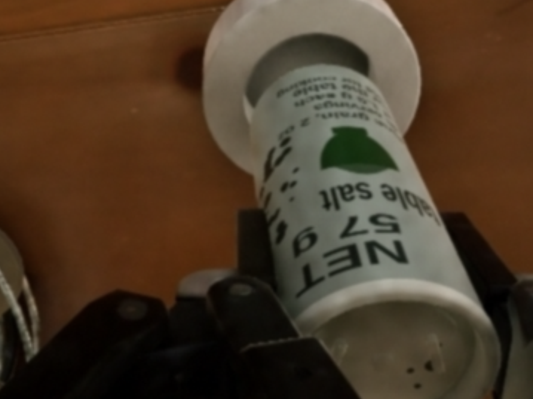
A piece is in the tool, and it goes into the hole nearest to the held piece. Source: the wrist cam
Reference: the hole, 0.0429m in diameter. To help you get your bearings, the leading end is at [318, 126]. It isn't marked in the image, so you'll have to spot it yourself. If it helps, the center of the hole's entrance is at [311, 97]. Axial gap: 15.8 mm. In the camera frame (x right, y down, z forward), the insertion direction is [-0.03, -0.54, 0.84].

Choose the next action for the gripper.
Shift the piece 1.8 mm toward the viewer. Then guide it straight in.
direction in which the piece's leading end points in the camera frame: [-0.03, -0.53, 0.85]
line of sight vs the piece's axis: 29 degrees
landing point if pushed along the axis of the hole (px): [312, 102]
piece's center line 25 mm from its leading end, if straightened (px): [330, 171]
